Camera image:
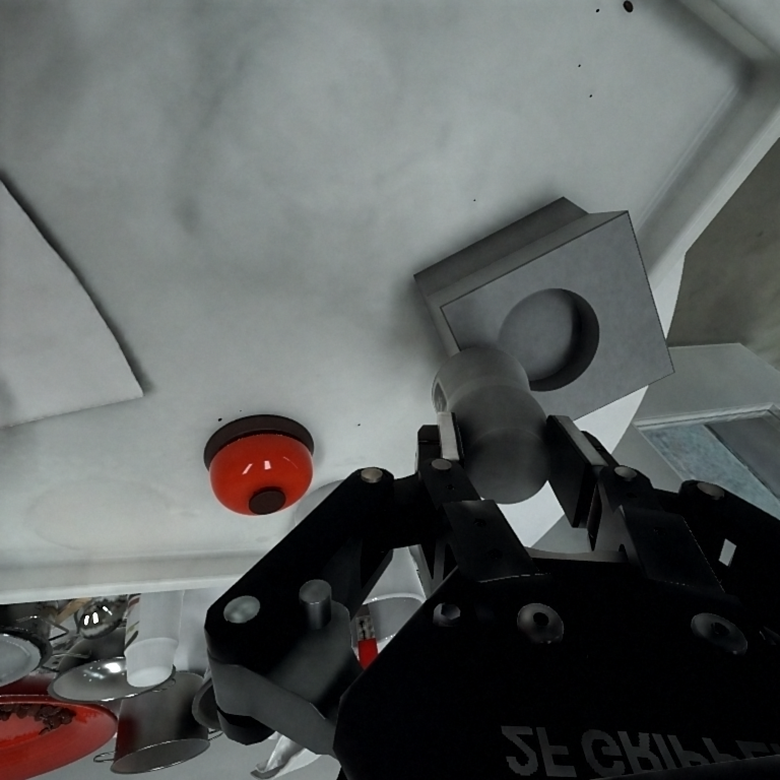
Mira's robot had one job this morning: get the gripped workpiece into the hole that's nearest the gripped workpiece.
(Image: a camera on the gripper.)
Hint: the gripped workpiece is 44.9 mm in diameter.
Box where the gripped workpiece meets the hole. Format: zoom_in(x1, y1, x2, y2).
zoom_in(250, 110, 700, 560)
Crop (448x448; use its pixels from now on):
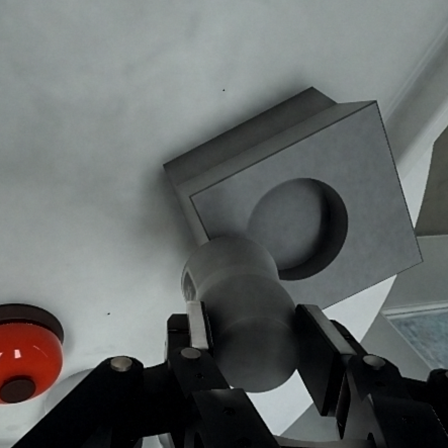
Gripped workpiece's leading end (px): (229, 282)
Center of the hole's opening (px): (297, 231)
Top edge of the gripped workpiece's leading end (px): (232, 235)
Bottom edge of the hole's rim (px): (291, 280)
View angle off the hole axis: 27°
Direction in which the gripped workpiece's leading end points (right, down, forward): [0.05, -0.35, 0.93]
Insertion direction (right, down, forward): [-0.08, -0.32, 0.94]
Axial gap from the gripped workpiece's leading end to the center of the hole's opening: 0.47 cm
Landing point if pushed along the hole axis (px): (226, 279)
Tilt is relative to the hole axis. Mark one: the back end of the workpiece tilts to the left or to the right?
left
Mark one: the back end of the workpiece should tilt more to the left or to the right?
right
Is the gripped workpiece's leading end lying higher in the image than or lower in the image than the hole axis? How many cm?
Lower, 2.27 cm
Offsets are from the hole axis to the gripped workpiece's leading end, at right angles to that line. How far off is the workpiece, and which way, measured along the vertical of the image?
22.7 mm toward the bottom
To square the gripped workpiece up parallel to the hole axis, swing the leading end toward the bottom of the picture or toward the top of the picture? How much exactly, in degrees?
Down, 2°
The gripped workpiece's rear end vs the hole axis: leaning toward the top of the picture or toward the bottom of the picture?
Down
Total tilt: 8°
